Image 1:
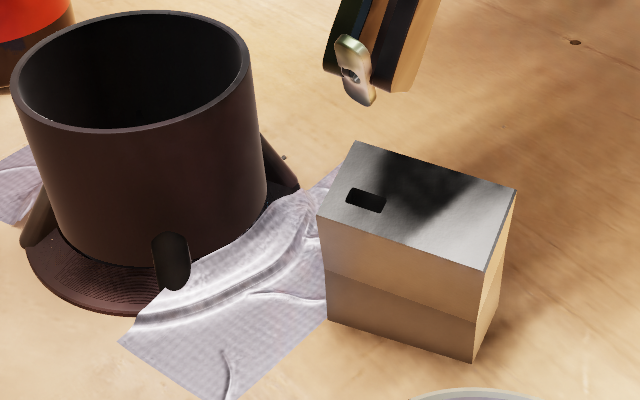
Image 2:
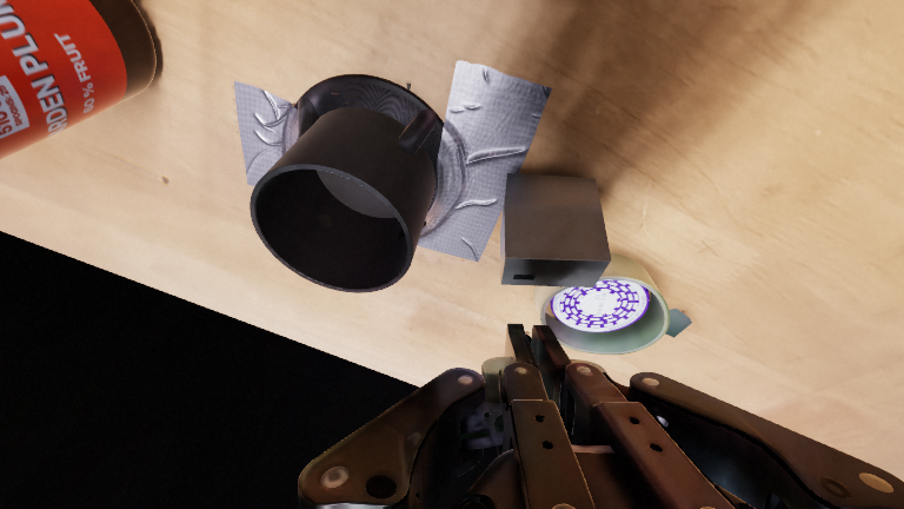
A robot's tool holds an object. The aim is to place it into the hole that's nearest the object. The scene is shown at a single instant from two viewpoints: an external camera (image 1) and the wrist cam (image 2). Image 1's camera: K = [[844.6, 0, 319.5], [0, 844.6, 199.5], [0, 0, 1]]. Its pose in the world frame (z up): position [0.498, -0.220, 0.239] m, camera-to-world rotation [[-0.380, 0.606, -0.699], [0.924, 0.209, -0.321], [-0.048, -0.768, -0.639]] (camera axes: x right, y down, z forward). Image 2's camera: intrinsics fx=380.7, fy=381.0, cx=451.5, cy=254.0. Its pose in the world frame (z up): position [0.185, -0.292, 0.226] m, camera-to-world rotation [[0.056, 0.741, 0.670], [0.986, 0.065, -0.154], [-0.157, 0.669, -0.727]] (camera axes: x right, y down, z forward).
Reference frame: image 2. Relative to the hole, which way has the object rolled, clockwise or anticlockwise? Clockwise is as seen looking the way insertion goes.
clockwise

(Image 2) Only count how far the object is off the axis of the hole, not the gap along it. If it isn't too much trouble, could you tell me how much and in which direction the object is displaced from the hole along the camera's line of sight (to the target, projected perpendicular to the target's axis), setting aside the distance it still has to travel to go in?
8.9 mm toward the camera

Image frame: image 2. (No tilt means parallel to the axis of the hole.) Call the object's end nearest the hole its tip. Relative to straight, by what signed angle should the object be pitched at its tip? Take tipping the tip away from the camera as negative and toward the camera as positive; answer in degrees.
-12°

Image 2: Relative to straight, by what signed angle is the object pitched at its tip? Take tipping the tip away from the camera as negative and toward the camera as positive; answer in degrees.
+12°
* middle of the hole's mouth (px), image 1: (366, 200)
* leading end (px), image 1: (361, 99)
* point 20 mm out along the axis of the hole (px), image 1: (363, 159)
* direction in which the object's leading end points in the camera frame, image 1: [0.14, 0.36, 0.92]
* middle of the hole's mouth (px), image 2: (524, 277)
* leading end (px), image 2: (522, 334)
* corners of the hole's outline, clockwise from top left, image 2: (514, 274), (536, 275), (534, 280), (513, 279)
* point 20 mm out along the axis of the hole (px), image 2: (526, 313)
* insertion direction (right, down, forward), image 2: [0.05, -0.86, 0.51]
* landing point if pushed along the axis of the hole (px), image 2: (519, 269)
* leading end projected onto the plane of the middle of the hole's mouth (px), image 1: (366, 173)

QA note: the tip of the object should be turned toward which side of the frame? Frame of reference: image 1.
Left

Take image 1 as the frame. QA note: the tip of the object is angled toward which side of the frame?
Right
